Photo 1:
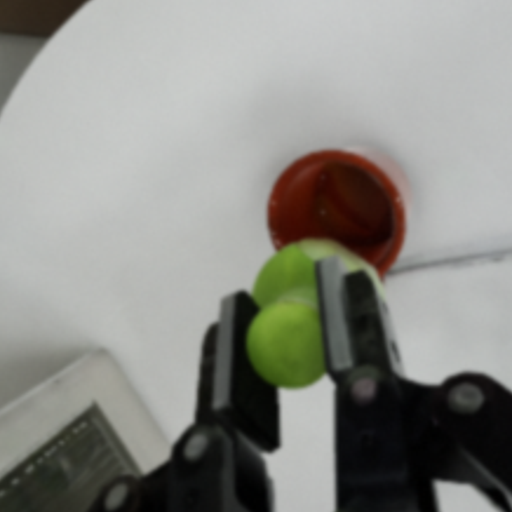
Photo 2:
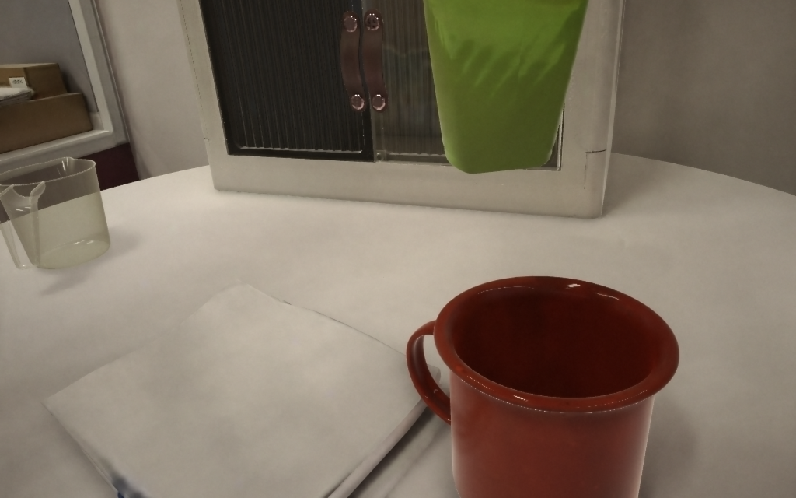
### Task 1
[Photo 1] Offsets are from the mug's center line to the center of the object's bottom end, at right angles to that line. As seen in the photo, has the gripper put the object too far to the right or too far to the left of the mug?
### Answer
It has put it too far to the right.
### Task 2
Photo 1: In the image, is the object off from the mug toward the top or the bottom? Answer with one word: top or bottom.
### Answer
bottom
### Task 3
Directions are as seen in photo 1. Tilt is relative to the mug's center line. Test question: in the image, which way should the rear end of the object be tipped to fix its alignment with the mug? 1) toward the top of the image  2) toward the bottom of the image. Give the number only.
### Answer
2
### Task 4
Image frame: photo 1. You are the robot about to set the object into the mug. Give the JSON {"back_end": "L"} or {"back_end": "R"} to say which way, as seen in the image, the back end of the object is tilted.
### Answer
{"back_end": "R"}
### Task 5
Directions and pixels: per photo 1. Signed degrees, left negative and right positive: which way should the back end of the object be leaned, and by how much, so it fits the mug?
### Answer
-9.0°
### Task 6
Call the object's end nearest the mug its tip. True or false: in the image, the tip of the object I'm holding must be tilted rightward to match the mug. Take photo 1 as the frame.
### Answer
True
